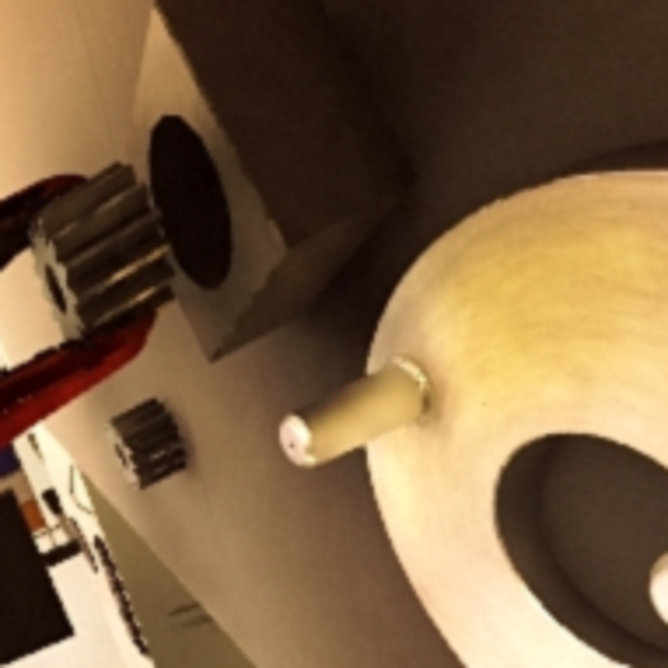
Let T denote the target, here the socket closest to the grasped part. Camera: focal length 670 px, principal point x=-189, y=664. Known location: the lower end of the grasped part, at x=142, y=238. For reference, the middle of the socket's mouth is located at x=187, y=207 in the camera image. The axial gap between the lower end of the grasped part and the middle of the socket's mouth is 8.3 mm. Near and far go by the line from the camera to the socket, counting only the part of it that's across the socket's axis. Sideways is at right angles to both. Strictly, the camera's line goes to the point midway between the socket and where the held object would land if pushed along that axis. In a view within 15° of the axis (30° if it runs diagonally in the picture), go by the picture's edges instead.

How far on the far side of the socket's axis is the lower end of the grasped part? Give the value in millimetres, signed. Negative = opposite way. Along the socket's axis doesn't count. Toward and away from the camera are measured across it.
12.7
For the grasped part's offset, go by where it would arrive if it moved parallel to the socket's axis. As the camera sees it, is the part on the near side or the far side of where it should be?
the far side
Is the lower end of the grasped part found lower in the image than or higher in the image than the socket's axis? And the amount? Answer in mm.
Lower, 0.9 mm
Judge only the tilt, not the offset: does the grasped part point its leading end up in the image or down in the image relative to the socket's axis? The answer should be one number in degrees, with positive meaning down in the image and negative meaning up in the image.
0
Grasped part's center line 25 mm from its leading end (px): x=57, y=288
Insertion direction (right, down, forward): [0.86, -0.41, -0.31]
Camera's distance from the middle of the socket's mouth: 23.8 cm
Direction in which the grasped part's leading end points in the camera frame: [0.86, -0.40, -0.31]
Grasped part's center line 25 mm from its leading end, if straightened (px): x=58, y=289
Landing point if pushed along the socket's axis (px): x=172, y=221
